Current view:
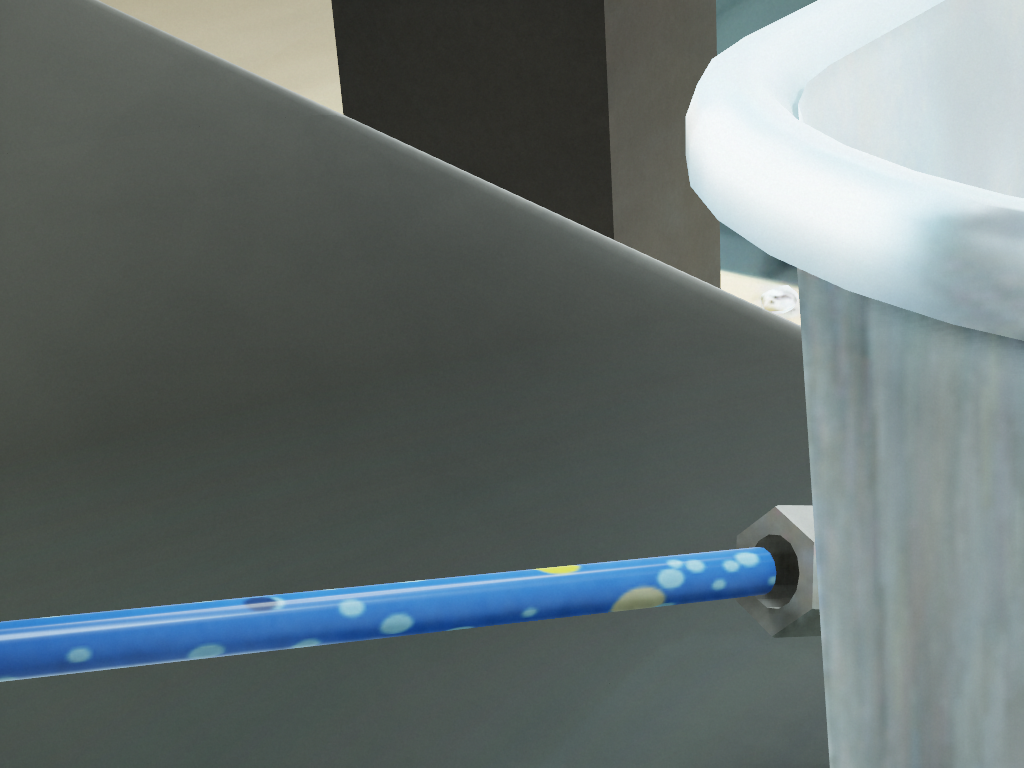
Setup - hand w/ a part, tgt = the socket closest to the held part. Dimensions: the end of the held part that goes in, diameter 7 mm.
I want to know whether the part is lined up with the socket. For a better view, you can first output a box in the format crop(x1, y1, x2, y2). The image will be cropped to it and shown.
crop(560, 400, 860, 700)
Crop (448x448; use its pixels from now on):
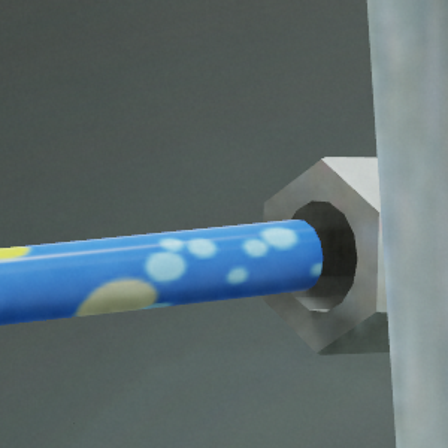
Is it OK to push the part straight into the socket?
Not yet. Tilt the part's tail end 4.1 deg up in the image and 4.6 deg toward the camera, pivoting on its leading end. Then guide it straight in.
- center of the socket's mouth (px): (319, 256)
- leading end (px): (302, 254)
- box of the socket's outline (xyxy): [281, 201, 357, 311]
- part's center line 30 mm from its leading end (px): (46, 282)
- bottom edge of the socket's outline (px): (320, 312)
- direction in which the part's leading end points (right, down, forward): [0.85, -0.04, 0.52]
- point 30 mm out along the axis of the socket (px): (79, 259)
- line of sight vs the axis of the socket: 47.1 deg
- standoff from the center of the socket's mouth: 2.1 mm
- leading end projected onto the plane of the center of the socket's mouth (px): (317, 254)
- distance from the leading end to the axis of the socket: 0.2 mm
